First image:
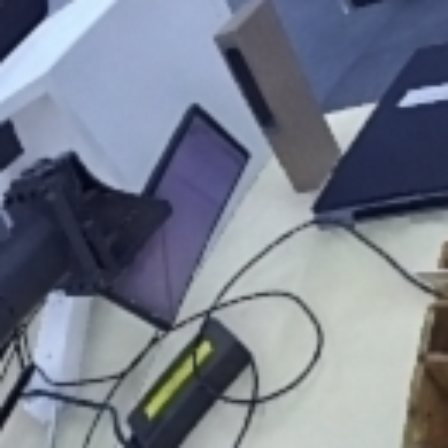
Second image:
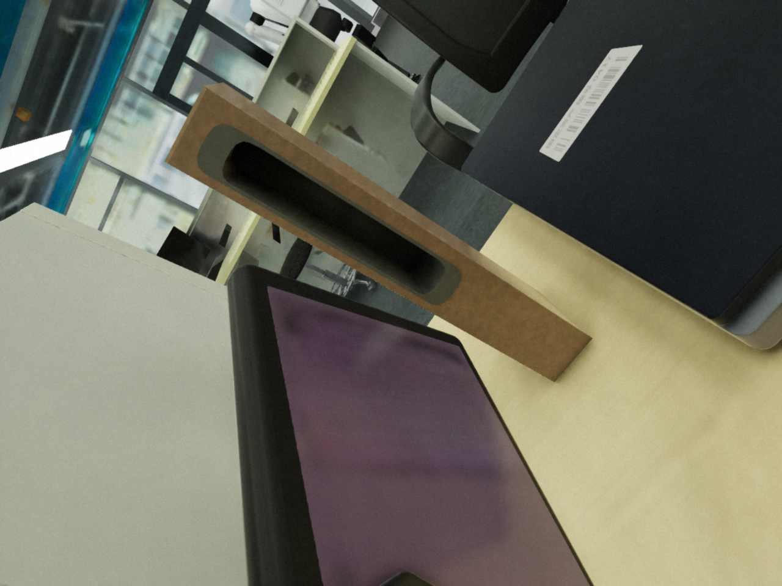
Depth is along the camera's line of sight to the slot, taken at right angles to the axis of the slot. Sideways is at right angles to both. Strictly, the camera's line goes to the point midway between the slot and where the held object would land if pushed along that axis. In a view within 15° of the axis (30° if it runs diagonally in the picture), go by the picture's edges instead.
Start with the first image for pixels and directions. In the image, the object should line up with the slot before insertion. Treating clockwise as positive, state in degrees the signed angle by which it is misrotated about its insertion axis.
-2°
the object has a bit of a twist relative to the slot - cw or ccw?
ccw
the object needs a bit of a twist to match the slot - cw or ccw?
cw
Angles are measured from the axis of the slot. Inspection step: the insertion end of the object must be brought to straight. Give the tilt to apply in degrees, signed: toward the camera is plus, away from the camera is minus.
-16°
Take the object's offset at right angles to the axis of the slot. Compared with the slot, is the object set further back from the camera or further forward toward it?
Further back
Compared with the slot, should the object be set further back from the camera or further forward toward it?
Further forward
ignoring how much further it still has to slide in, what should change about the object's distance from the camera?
make it closer
